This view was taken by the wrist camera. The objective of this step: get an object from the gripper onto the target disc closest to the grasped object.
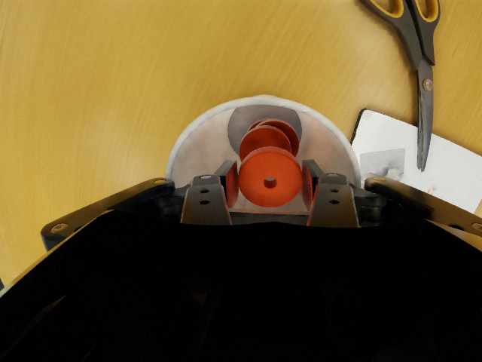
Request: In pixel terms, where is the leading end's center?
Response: x=270, y=174
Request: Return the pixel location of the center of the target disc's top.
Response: x=265, y=154
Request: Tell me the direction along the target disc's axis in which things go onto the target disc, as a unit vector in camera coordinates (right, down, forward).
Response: [0.10, -0.47, 0.88]
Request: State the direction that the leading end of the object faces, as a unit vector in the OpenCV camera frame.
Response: [0.09, -0.52, 0.85]
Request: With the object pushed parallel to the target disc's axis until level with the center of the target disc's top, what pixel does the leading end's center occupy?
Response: x=269, y=156
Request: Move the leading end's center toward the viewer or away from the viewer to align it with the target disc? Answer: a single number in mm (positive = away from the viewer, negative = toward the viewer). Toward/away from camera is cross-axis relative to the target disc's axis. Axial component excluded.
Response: -1.8
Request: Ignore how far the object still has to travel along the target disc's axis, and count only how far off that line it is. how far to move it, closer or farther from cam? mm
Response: closer, 1.8 mm
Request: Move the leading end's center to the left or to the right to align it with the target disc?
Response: Left
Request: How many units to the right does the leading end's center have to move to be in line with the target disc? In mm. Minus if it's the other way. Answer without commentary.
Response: -3.1
